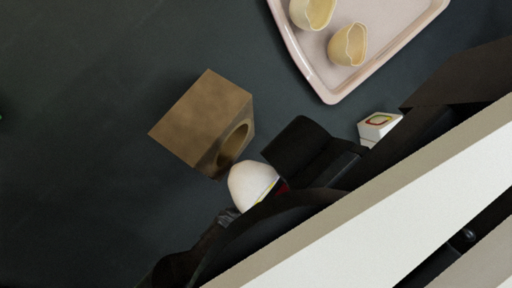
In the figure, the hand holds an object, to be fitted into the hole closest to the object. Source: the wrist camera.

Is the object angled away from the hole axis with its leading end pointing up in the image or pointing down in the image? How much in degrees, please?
up, 6.4 deg

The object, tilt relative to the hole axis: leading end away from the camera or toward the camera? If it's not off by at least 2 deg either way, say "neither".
away

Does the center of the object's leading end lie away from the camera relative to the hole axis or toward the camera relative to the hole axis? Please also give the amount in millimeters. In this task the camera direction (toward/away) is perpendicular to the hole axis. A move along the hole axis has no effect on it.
Hard to tell from this view: somewhere between 6 mm toward and 6 mm away. A closer look or another angle would help.

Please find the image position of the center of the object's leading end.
[232, 166]

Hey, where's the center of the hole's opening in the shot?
[233, 145]

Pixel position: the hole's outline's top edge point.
[247, 125]

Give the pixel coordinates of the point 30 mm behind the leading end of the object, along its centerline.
[262, 193]

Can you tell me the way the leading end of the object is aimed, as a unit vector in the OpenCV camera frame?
[-0.74, -0.61, 0.28]

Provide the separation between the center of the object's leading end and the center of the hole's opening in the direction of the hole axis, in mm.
9 mm

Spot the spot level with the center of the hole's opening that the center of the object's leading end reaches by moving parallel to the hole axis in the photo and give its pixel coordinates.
[223, 159]

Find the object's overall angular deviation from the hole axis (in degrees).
7.9 deg
